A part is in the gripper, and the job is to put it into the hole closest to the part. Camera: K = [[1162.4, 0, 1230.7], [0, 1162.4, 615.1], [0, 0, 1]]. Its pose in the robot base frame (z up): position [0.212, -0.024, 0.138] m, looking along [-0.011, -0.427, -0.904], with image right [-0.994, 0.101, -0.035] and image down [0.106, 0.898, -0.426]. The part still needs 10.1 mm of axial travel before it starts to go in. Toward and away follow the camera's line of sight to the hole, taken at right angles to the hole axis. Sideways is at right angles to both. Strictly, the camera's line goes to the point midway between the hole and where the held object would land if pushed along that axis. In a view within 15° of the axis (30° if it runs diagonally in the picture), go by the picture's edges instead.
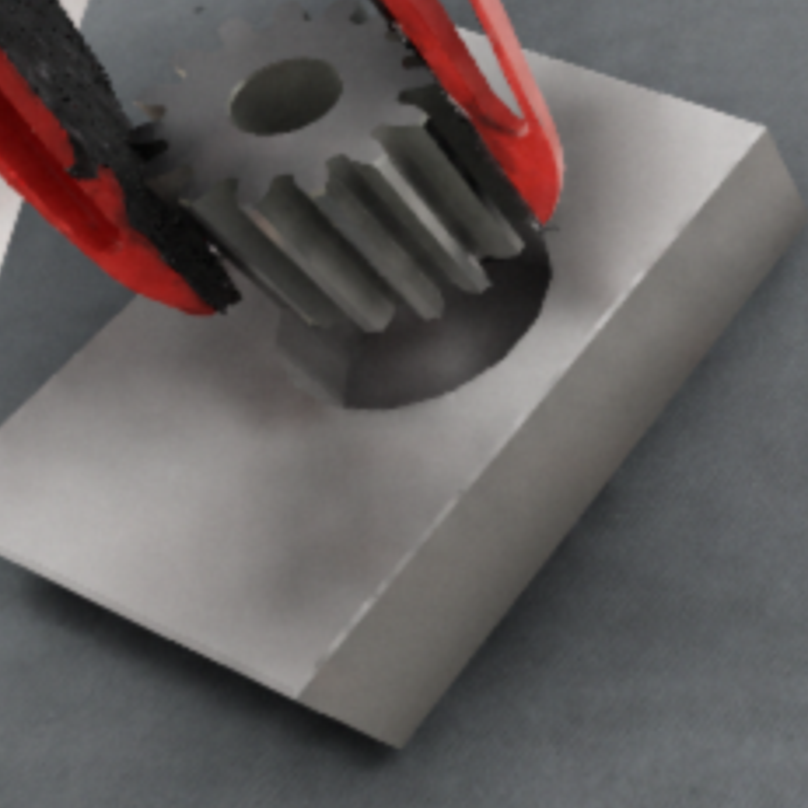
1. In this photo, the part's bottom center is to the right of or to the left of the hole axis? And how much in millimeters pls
right, 6 mm
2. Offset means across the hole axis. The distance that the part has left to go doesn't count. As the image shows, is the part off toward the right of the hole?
Yes
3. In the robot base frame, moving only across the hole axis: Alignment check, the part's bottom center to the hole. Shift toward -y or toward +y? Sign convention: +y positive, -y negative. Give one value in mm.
5
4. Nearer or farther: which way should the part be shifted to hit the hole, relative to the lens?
Nearer
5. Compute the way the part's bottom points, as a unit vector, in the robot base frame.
[0.04, 0.00, -1.00]
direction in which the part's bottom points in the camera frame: [-0.01, 0.43, 0.90]
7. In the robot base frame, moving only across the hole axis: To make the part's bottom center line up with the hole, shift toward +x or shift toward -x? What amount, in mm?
+x, 4 mm
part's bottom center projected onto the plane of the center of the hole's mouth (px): [442, 273]
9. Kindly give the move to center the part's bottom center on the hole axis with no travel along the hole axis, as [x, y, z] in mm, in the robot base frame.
[3.5, 5.1, 0.0]
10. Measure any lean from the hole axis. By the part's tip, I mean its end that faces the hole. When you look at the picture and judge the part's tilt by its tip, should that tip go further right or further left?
The tip should go further right.
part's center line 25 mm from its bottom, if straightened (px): [281, 101]
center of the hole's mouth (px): [415, 298]
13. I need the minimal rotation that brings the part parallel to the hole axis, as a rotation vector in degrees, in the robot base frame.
[0, 2, 0]
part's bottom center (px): [401, 229]
